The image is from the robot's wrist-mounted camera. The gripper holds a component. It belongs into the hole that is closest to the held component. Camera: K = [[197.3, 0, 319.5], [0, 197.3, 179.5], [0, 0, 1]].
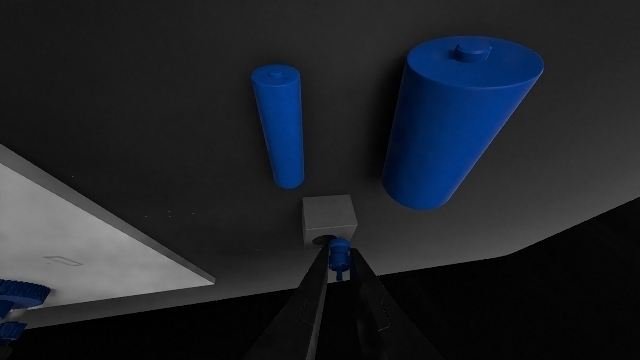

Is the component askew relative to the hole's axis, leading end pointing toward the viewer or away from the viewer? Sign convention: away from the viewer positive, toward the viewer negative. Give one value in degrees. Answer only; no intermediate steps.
8
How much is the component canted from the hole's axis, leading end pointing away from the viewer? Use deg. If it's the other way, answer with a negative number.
8
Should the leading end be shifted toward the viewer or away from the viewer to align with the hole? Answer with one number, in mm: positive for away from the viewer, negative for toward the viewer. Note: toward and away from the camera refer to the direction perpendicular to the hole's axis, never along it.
0.1
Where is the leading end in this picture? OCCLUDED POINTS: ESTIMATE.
(339, 244)
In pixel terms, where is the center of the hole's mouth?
(324, 240)
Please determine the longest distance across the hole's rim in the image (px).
25 px
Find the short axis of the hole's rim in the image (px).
10 px
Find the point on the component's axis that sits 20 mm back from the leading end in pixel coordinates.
(339, 276)
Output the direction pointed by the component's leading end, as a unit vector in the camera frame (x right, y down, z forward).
[0.07, -0.70, 0.71]
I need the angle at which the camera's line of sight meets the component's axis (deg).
63°
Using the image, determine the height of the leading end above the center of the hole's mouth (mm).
4.3 mm
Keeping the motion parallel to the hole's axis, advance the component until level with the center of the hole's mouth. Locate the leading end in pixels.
(338, 237)
